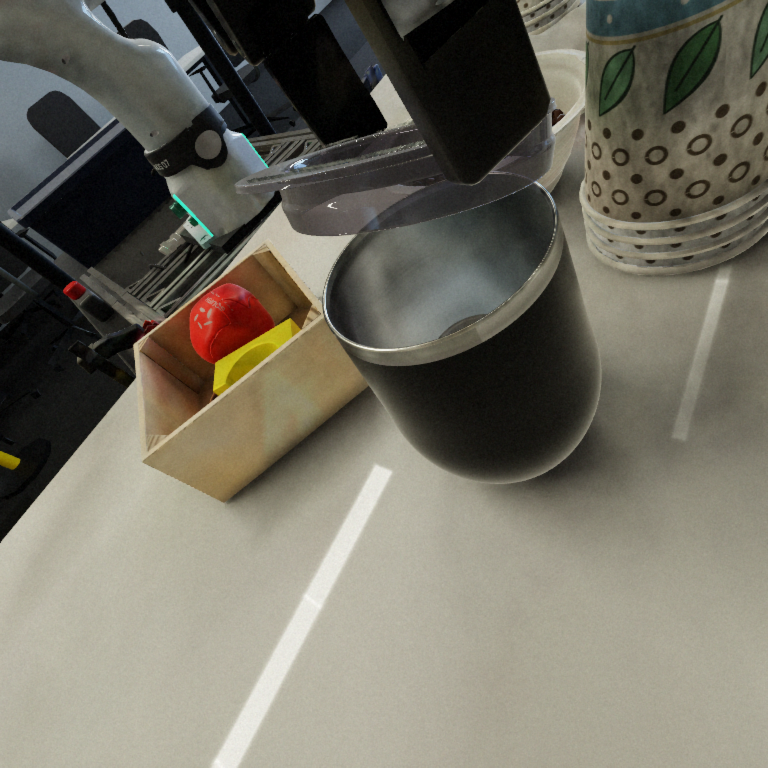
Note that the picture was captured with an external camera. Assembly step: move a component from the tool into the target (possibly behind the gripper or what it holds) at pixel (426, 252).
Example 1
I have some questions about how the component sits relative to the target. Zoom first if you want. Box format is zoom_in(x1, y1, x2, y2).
zoom_in(150, 50, 620, 520)
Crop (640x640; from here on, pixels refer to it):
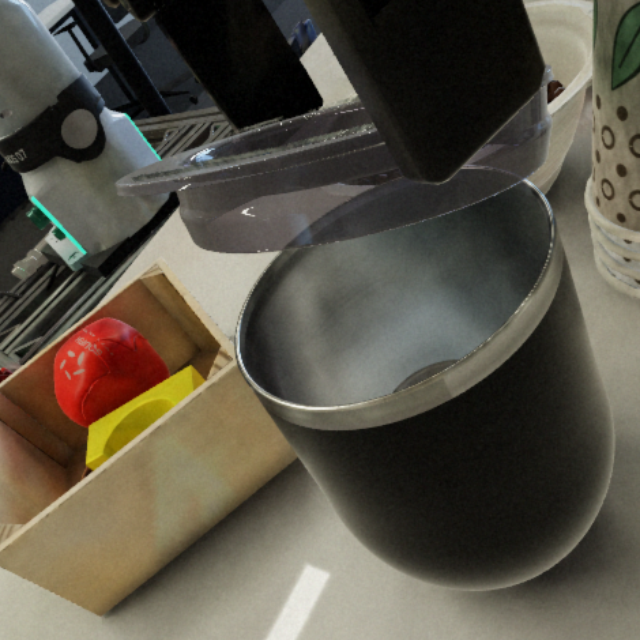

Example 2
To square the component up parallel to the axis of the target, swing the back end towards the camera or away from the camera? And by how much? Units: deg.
towards, 16°

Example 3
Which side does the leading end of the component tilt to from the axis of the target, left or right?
left

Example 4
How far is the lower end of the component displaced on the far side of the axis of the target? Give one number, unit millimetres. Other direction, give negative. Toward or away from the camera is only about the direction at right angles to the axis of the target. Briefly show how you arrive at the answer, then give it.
Leading end at (358, 194), target at (377, 276)
Gap along the axis ≈ 19.4 mm
Pushed straight in, it lands at (391, 266)
Its miss has a component of 1.3 px away from the camera
Scale that way ≈ 2.42 px/mm
Offset = 1.3 / 2.42 = 0.5 mm
Answer: 0.5

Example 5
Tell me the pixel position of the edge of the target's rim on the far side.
(344, 205)

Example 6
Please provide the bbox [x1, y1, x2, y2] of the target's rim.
[238, 168, 548, 404]

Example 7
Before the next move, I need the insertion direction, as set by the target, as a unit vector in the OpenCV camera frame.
[0.44, 0.55, 0.71]

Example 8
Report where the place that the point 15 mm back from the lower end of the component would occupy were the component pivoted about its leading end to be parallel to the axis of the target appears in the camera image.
(328, 127)
